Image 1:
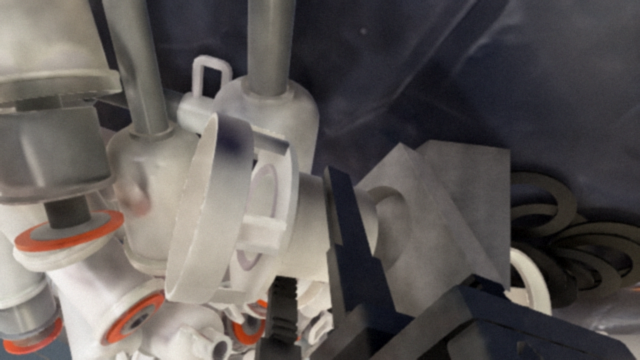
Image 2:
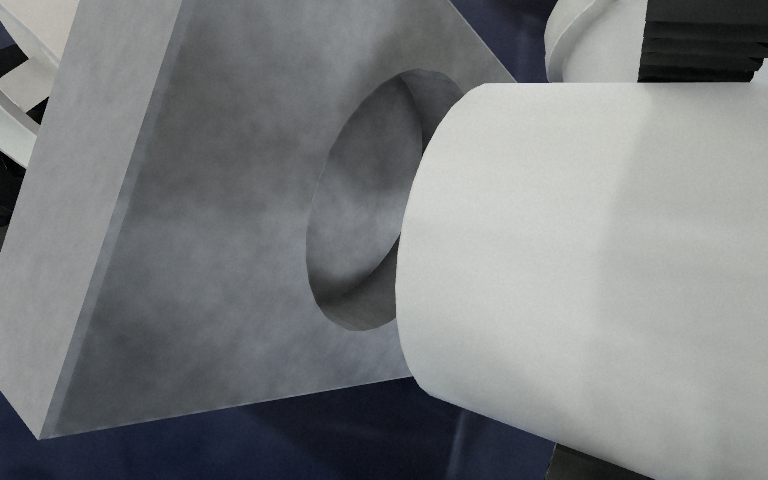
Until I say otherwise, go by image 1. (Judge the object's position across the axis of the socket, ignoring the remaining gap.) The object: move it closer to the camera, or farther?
Farther
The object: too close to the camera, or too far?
Too close
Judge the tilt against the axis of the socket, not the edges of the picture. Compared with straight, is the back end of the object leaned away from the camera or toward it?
Away from the camera
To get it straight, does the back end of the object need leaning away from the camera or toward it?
Toward the camera
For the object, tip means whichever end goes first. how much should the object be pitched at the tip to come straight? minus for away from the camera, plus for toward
-7°
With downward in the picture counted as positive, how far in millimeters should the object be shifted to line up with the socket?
-7.2 mm
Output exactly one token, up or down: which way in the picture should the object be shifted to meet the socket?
up
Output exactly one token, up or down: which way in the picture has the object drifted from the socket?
down
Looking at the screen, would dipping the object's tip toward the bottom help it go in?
Yes
